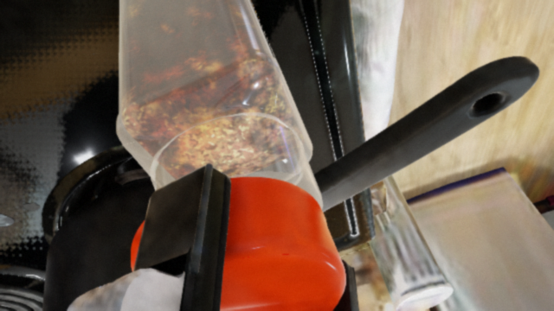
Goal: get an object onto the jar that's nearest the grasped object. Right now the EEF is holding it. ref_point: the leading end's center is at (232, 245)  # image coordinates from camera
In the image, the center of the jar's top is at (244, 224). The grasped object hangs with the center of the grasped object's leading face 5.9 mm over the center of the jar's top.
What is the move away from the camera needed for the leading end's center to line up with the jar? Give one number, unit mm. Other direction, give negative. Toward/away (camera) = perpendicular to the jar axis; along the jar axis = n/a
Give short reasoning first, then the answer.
Leading end at (232, 245), jar at (244, 224)
Gap along the axis ≈ 5.9 mm
Pushed straight on, it lands at (229, 228)
Its miss has a component of 0.2 px farther from the camera
Scale that way ≈ 1.67 px/mm
Offset = 0.2 / 1.67 = 0.1 mm
=> -0.1
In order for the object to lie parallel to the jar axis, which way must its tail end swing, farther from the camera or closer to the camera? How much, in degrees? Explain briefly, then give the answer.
If it were straight, the object would be seen about 62° from end-on
It's seen about 54° from end-on
Its tail end leans 62 - 54 = 8° closer to the camera, so its leading end points farther from the camera
=> 8 deg farther
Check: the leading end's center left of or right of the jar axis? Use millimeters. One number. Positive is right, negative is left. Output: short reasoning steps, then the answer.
Leading end at (232, 245), jar at (244, 224)
Gap along the axis ≈ 5.9 mm
Pushed straight on, it lands at (229, 228)
Its miss has a component of 15.8 px left
Scale that way ≈ 3.28 px/mm
Offset = 15.8 / 3.28 = 4.8 mm
=> -4.8
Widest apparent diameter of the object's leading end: 197 px
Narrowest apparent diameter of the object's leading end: 117 px
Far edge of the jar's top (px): (251, 260)
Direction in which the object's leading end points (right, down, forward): [-0.25, -0.64, 0.73]
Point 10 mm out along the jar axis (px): (251, 253)
